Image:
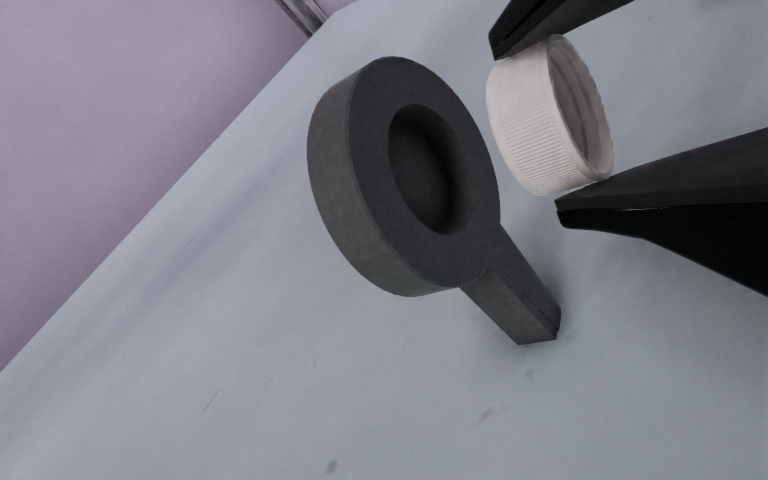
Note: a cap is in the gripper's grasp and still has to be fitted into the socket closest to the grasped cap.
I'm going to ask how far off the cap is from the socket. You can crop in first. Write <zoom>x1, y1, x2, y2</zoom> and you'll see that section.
<zoom>310, 30, 630, 350</zoom>
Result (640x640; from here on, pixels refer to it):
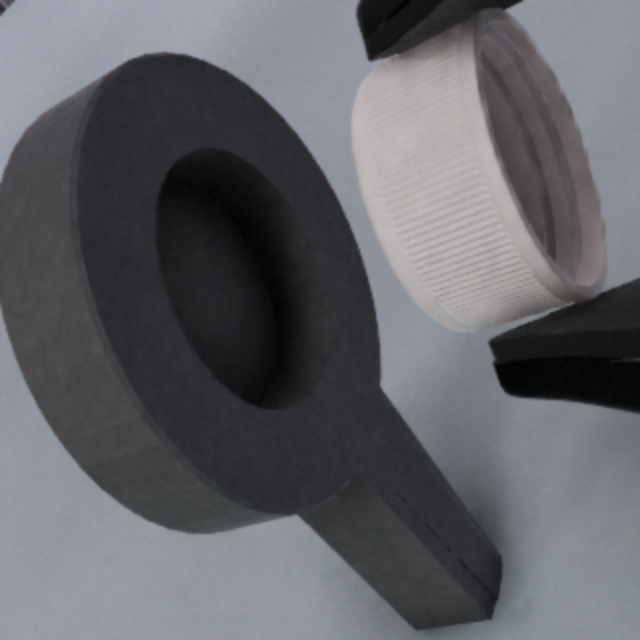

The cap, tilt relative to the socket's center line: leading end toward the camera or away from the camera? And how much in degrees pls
toward, 3°

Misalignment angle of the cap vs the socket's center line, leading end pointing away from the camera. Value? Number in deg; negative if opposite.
-3

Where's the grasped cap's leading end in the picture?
(418, 203)

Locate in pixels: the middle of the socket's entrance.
(249, 277)

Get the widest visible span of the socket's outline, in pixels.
274 px

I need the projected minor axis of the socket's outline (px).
152 px

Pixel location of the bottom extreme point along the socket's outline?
(299, 403)

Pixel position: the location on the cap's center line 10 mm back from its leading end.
(508, 167)

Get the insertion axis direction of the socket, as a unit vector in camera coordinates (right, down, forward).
[-0.72, 0.24, 0.65]

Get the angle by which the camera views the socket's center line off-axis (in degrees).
57°

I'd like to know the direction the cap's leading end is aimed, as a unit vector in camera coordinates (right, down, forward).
[-0.76, 0.25, 0.60]

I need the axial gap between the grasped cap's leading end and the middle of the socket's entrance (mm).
23 mm

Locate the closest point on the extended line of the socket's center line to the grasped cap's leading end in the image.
(420, 207)

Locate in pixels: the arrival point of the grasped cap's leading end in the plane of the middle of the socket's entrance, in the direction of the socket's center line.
(247, 274)

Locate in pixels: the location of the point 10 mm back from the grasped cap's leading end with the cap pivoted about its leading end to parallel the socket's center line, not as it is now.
(506, 167)
